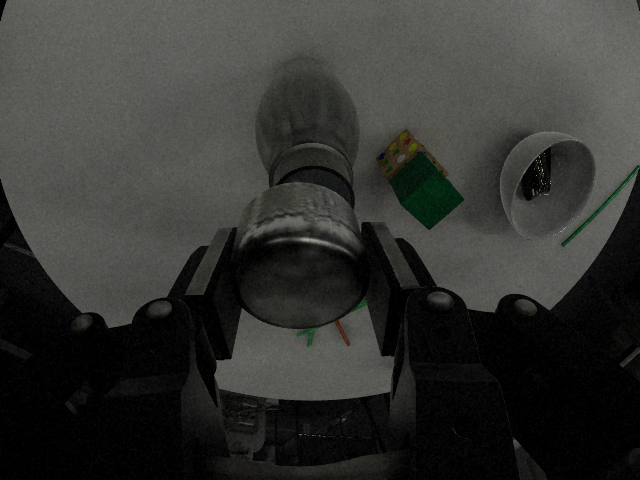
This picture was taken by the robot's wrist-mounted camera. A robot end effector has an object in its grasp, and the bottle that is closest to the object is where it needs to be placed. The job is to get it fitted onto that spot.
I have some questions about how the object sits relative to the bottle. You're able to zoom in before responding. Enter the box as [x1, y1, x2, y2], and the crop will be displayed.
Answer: [190, 110, 410, 330]
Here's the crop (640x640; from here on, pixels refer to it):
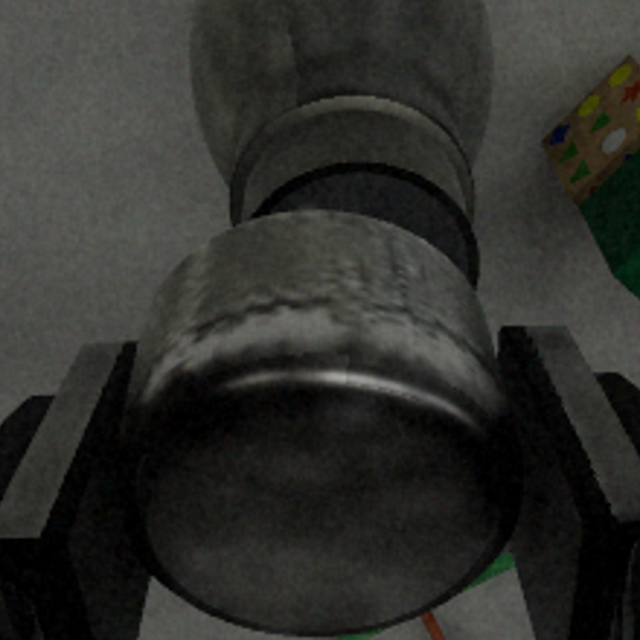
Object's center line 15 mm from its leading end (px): (317, 448)
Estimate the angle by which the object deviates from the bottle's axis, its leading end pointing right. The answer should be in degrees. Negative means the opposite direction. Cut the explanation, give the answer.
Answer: 0
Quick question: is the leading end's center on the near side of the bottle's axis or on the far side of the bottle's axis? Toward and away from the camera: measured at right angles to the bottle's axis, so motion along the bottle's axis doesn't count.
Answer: Near side
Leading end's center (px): (315, 356)
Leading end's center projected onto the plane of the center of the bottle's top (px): (314, 271)
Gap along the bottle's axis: 19 mm
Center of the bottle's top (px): (357, 273)
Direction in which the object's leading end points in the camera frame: [-0.07, -0.63, 0.77]
